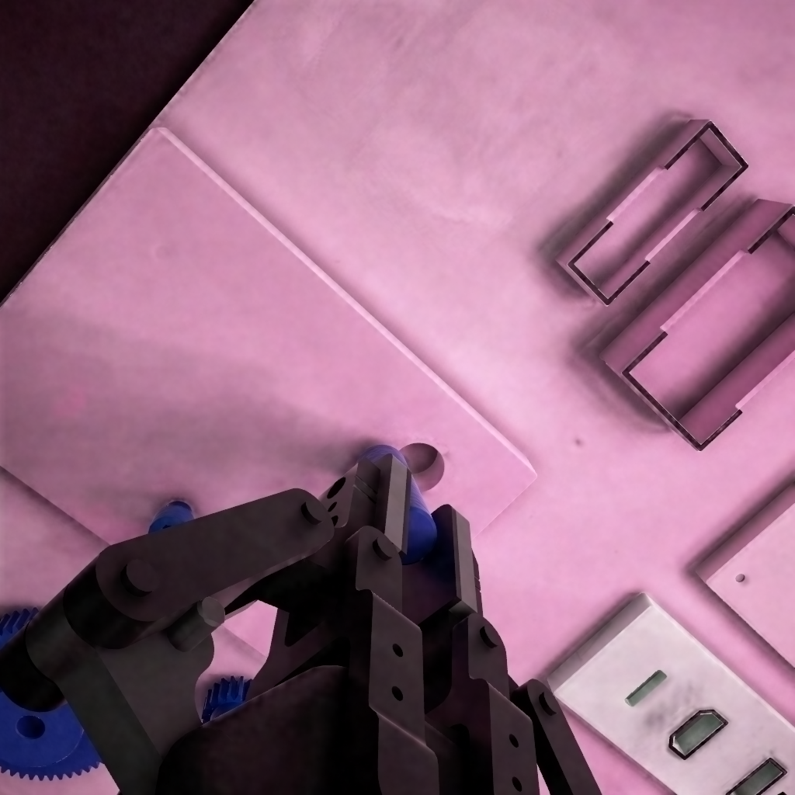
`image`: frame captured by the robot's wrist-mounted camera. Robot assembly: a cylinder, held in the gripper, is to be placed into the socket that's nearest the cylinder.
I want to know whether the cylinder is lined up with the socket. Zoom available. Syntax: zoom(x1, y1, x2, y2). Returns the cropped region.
zoom(230, 370, 480, 620)
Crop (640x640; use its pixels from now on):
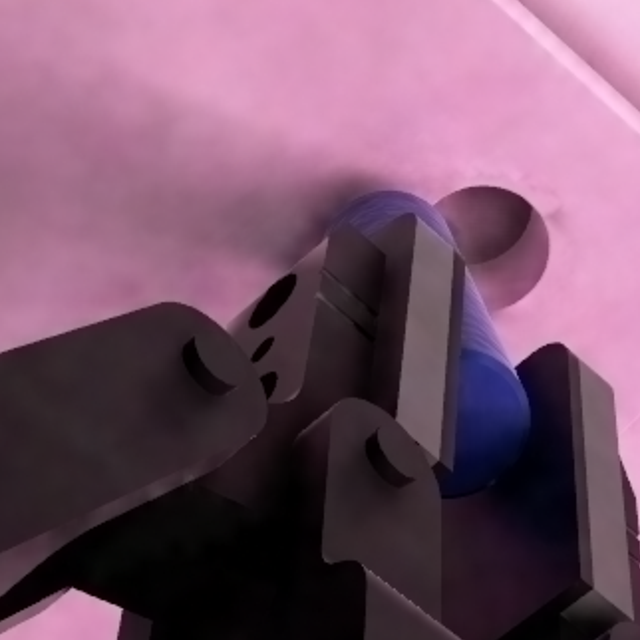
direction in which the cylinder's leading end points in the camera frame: [-0.14, -0.26, 0.96]
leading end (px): (386,251)
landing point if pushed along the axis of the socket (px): (383,237)
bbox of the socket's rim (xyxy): [413, 186, 547, 311]
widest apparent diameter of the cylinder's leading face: 133 px
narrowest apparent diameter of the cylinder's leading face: 123 px
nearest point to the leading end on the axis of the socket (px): (484,264)
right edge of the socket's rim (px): (547,235)
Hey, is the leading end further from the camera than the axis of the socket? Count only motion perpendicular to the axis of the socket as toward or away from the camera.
no
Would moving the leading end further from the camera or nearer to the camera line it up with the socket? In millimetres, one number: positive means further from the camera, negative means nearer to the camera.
4.3
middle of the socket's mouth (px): (480,250)
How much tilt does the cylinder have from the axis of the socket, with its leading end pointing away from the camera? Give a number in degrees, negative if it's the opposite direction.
2
